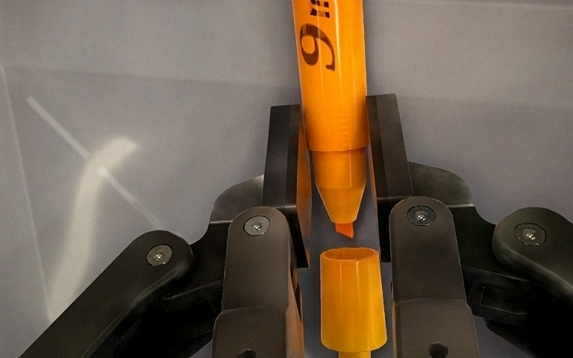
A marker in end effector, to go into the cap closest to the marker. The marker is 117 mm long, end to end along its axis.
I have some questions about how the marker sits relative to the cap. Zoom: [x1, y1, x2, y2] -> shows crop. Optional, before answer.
[250, 130, 420, 300]
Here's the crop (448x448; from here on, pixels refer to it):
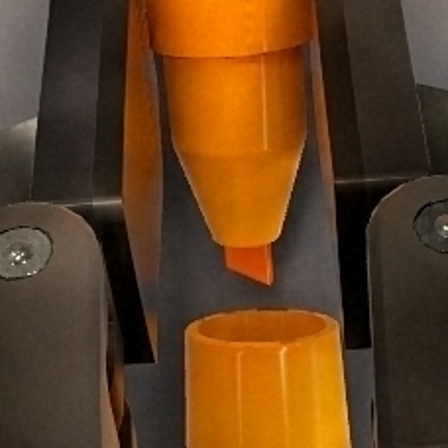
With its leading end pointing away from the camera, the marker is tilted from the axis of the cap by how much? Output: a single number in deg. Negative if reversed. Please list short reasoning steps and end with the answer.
If it were straight, the marker would be seen about 78° from end-on
It's seen about 69° from end-on
Its tail end leans 78 - 69 = 9° towards the camera, so its leading end points away from the camera
Answer: 9
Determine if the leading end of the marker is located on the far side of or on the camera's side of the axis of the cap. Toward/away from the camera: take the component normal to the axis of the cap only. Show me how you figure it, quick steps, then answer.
Leading end at (255, 282), cap at (261, 326)
Gap along the axis ≈ 4.2 mm
Pushed straight in, it lands at (257, 321)
Its miss has a component of 4.3 px away from the camera
Scale that way ≈ 2.25 px/mm
Offset = 4.3 / 2.25 = 1.9 mm
Answer: far side
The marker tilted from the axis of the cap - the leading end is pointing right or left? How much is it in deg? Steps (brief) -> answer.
Leading end at (255, 282)
20 mm back along its center line: (241, 99)
If it were straight, that would be at (245, 94)
The difference has a component of 3.6 px left
At about 9.72 px/mm, that's 3.6 / 9.72 = 0.4 mm
Its tail end leans asin(0.4 / 20) = 1° that way, so its leading end points right
Answer: right, 1°
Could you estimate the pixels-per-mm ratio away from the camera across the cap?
2.3
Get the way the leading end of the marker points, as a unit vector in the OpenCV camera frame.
[0.10, 0.96, 0.25]
